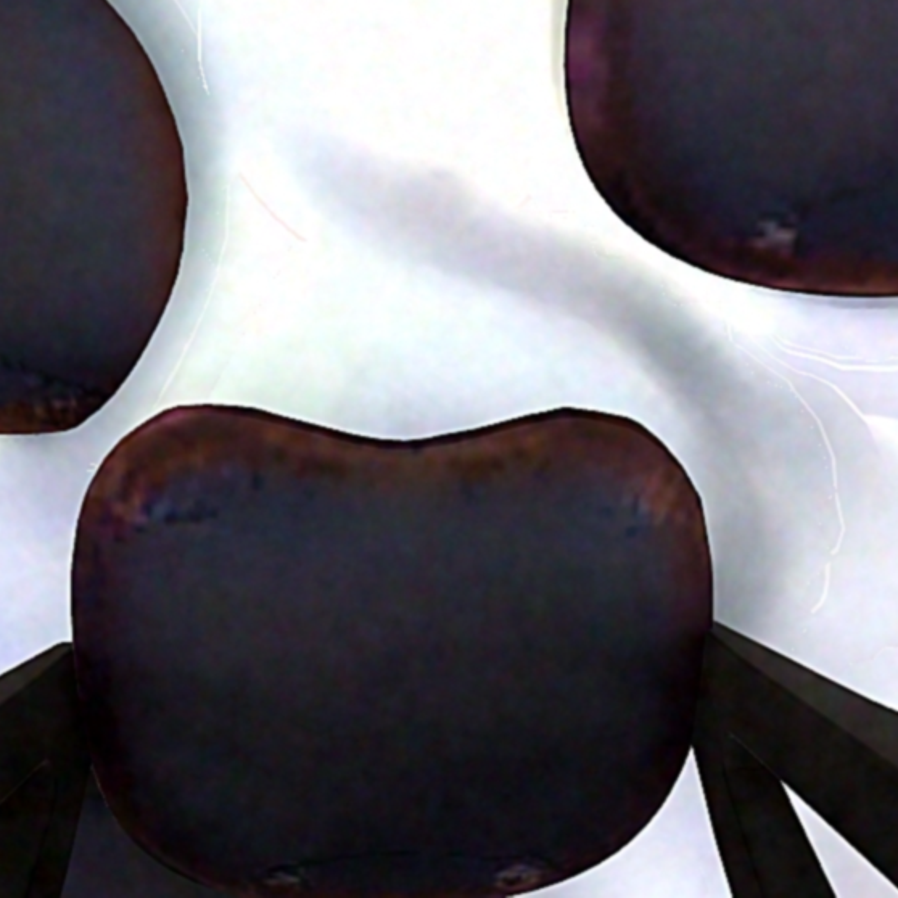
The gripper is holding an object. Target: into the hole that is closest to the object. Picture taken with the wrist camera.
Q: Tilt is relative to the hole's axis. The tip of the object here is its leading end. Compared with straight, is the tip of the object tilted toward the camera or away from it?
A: The tip is tilted 2.8° toward the camera.

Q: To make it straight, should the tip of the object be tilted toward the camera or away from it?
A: The tip should be tilted 2.8° away from the camera.

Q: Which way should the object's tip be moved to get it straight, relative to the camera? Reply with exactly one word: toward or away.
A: away

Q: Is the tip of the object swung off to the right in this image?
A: No.

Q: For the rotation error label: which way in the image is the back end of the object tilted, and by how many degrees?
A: Right, 10.9°

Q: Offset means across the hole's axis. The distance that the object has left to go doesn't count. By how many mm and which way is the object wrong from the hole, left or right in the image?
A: 12.4 mm left
